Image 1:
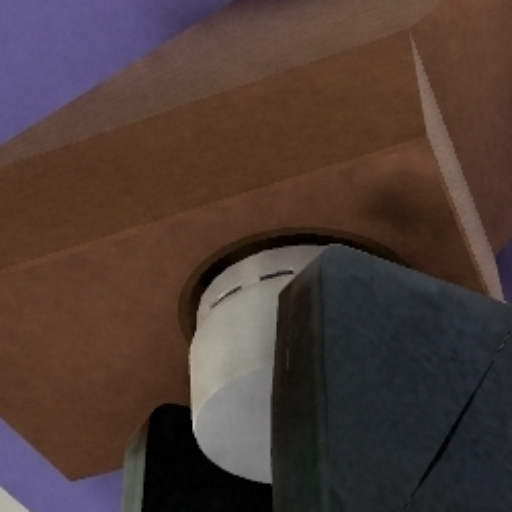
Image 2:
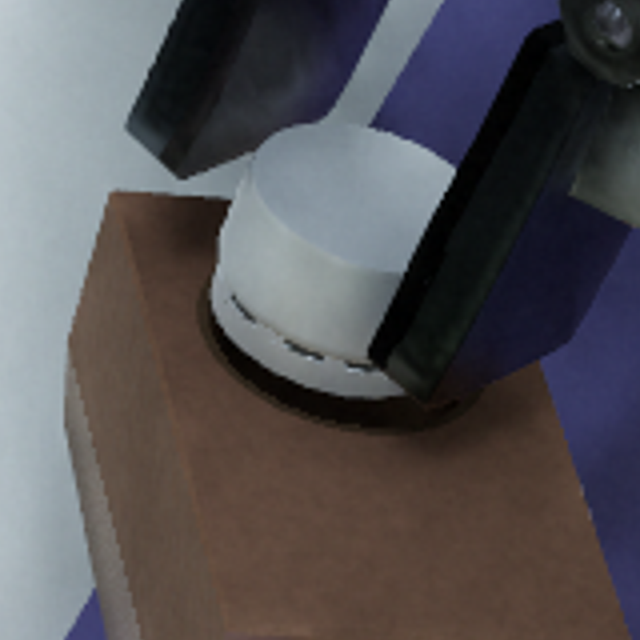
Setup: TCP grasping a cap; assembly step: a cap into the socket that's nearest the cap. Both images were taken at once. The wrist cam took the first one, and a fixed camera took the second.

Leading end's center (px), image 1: [301, 314]
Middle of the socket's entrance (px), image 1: [303, 316]
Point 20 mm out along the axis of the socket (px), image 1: [308, 487]
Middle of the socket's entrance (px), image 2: [342, 337]
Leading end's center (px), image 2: [327, 322]
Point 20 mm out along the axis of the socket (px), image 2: [401, 151]
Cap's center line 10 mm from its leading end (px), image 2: [361, 228]
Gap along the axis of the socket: 1.2 mm
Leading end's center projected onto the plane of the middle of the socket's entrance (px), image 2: [324, 333]
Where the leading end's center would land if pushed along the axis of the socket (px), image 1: [301, 305]

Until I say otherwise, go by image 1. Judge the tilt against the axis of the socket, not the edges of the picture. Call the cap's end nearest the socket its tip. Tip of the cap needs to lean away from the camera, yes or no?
Yes

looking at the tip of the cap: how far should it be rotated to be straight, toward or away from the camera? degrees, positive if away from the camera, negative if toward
+2°

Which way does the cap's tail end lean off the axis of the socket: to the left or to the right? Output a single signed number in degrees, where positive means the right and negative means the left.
2

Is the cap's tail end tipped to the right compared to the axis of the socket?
Yes

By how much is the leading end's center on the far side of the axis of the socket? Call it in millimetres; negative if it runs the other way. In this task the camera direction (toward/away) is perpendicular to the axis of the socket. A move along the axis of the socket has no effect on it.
-1.6

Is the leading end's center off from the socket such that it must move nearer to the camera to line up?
No

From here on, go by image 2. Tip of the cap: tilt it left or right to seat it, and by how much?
Right by 2°
